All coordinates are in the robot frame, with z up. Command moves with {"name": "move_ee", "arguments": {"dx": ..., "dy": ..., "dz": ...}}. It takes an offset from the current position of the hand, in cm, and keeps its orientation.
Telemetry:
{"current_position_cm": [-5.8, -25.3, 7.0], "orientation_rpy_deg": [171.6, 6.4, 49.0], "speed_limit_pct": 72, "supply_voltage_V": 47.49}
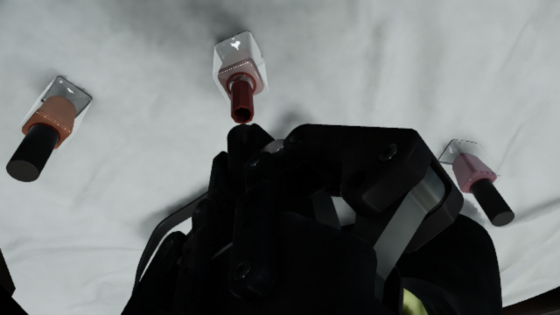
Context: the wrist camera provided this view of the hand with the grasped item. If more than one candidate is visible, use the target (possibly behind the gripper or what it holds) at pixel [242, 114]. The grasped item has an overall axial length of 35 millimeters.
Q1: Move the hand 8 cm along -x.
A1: {"name": "move_ee", "arguments": {"dx": -8.0, "dy": 0.0, "dz": 0.0}}

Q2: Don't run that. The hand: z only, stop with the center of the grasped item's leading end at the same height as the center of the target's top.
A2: {"name": "move_ee", "arguments": {"dx": 0.0, "dy": 0.0, "dz": -1.8}}

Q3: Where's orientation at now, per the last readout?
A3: [171.6, 6.4, 49.0]
